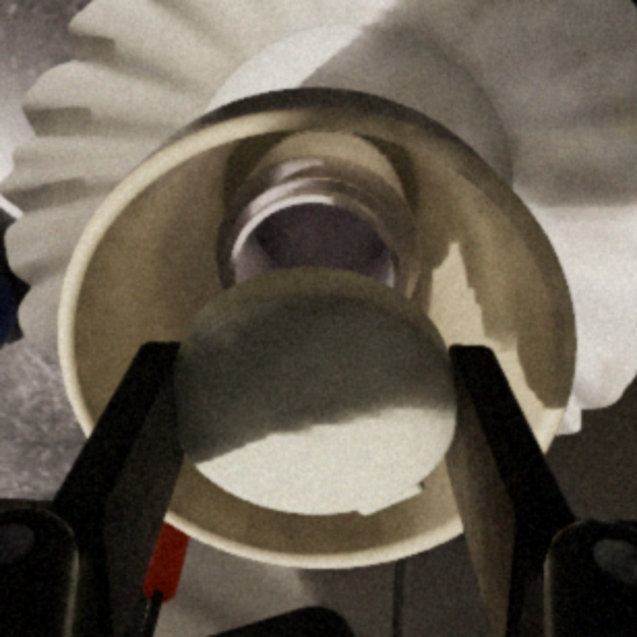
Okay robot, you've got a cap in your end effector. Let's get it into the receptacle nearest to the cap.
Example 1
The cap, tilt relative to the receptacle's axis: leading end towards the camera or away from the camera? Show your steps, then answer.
If it were straight, the cap would be seen about 32° from end-on
It's seen about 41° from end-on
Its tail end leans 41 - 32 = 9° away from the camera, so its leading end points towards the camera
=> Towards
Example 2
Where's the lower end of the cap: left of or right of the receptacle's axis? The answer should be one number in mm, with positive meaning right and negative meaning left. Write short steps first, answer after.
Leading end at [312, 382], receptacle at [308, 366]
Gap along the axis ≈ 5.5 mm
Pushed straight in, it lands at [312, 365]
Its miss has a component of 3.5 px right
Scale that way ≈ 6.06 px/mm
Offset = 3.5 / 6.06 = 0.6 mm
=> 0.6
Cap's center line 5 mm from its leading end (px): [311, 405]
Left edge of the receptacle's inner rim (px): [72, 356]
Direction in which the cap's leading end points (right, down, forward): [0.06, -0.48, 0.88]
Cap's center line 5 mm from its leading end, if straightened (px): [311, 400]
